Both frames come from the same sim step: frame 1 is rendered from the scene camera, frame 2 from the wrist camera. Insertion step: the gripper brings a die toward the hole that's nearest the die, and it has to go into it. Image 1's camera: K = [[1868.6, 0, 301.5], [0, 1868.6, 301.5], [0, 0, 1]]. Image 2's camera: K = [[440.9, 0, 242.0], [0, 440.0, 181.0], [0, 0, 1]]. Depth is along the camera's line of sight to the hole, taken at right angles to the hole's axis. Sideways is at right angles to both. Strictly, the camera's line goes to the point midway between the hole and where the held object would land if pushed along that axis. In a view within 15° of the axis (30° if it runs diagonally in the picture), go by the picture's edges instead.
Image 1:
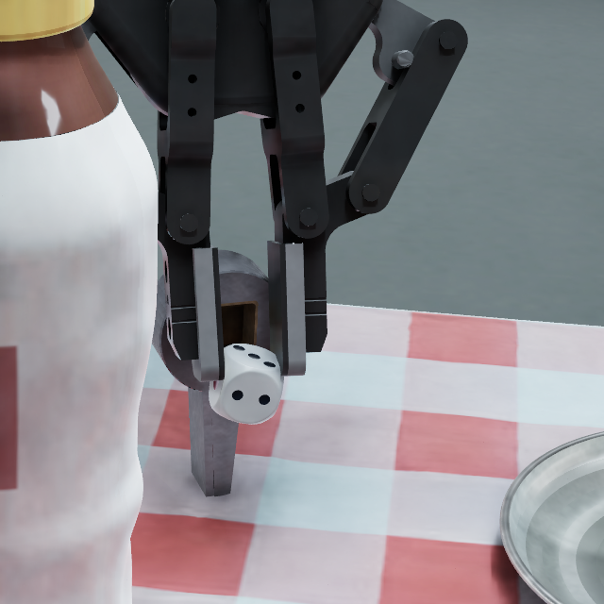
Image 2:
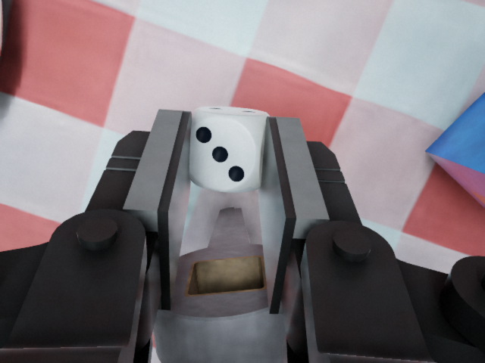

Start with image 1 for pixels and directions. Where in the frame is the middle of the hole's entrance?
(225, 333)
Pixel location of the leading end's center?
(241, 370)
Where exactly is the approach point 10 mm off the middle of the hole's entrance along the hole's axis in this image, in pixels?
(235, 347)
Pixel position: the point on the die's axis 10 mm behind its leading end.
(246, 385)
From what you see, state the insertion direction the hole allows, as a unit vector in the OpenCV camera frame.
[-0.34, -0.41, 0.85]
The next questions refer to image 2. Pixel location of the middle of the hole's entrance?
(226, 274)
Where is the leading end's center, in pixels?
(227, 183)
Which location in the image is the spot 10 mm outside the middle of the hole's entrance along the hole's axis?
(222, 237)
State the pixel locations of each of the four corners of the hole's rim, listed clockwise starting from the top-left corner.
(194, 262), (260, 256), (264, 288), (187, 295)
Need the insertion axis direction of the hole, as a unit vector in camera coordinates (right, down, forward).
[0.10, 0.96, 0.24]
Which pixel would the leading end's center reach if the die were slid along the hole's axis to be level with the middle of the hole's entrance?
(237, 273)
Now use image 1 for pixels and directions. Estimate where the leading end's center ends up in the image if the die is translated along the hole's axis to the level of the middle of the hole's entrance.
(217, 334)
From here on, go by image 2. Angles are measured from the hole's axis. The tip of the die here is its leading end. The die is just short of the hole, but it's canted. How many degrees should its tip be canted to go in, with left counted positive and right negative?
-9°
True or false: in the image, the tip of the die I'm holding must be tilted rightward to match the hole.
True
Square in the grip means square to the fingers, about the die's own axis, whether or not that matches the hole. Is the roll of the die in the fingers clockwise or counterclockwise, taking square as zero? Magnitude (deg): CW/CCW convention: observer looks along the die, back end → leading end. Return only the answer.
15° clockwise
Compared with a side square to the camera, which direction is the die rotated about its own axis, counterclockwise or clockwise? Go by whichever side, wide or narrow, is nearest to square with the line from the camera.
Clockwise
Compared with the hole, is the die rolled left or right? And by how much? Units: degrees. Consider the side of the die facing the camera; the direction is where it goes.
13° left
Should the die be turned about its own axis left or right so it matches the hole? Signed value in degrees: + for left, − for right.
-13
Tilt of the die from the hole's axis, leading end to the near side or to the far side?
Far side
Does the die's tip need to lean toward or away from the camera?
It needs to lean toward the camera.
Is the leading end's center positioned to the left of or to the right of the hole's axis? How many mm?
2.6 mm right
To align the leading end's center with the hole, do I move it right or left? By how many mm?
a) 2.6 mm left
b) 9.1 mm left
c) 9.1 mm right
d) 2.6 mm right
a
